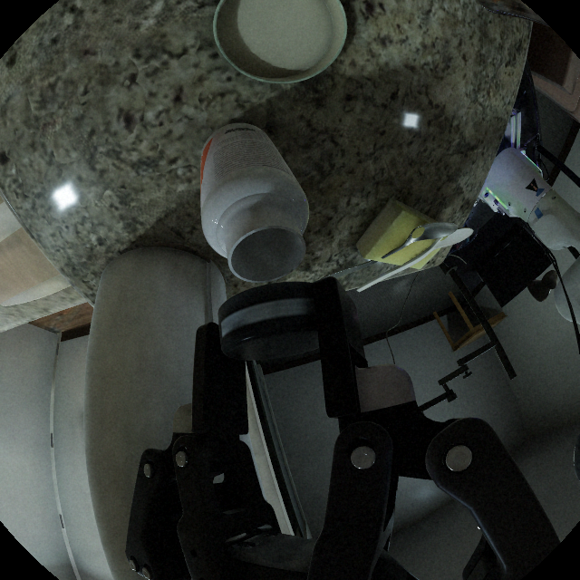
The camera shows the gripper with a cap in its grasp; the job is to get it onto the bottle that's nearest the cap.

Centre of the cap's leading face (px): (275, 308)
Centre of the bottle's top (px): (267, 257)
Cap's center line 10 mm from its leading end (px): (280, 335)
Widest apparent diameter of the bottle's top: 80 px
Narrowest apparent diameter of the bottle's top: 54 px
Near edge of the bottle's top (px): (259, 227)
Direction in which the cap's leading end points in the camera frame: [-0.18, -0.89, 0.41]
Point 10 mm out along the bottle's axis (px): (273, 276)
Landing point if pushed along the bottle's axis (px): (262, 261)
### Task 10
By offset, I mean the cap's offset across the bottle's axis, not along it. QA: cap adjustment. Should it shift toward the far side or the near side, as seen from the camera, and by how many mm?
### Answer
Near side, 1.6 mm
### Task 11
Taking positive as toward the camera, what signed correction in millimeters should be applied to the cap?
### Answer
+1.6 mm
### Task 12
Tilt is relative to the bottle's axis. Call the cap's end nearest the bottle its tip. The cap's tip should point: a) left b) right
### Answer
a
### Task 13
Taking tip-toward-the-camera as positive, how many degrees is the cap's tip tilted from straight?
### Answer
10 degrees
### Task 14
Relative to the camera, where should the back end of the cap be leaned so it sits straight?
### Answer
Toward the camera
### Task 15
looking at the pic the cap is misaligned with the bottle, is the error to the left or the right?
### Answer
to the left
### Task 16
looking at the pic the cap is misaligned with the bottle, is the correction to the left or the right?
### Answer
to the right
